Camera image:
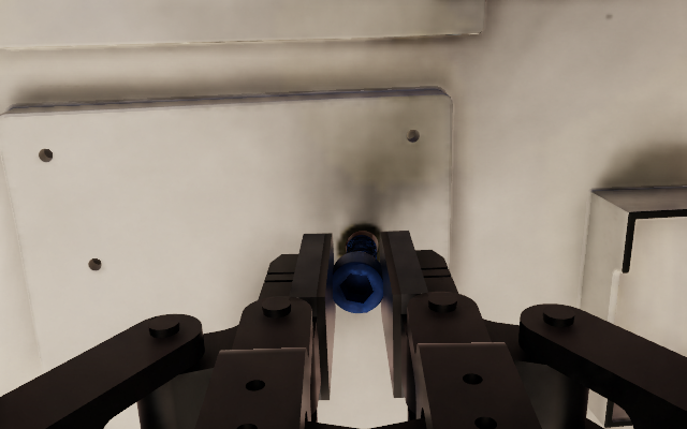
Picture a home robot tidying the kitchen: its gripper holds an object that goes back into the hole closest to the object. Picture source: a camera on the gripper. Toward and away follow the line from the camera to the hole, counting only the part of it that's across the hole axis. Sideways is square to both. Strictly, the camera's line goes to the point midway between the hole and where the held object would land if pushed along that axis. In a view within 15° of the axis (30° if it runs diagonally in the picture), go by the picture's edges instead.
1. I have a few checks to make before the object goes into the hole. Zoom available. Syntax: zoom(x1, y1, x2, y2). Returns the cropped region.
zoom(310, 210, 420, 320)
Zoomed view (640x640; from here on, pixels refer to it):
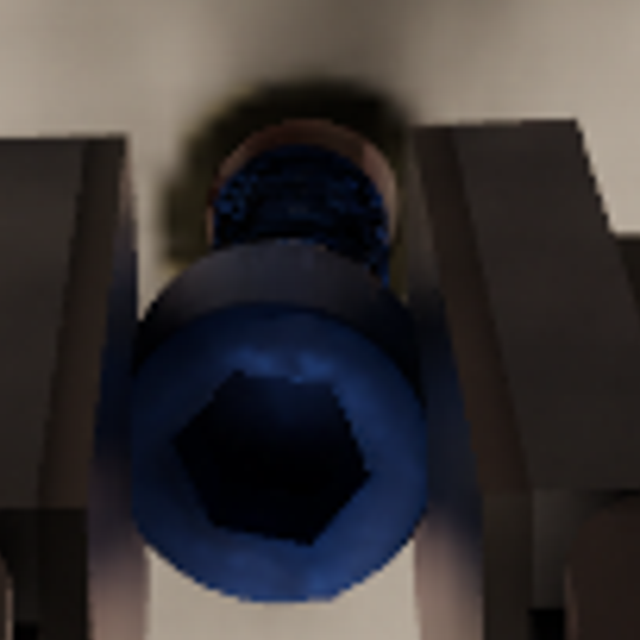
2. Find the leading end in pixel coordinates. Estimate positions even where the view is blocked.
[301, 223]
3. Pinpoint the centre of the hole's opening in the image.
[305, 216]
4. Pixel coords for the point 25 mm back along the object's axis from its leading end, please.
[277, 426]
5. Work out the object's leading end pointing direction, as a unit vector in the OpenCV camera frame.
[0.06, -0.27, 0.96]
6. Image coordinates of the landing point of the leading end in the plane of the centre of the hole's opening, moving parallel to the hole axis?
[298, 215]
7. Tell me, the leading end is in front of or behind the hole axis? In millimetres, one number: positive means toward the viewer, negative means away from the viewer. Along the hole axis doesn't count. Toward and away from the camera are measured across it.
0
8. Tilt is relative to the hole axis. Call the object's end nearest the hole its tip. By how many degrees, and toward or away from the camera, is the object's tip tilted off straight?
6.2 degrees, away from the camera.
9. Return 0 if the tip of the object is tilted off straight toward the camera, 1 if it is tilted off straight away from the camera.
1
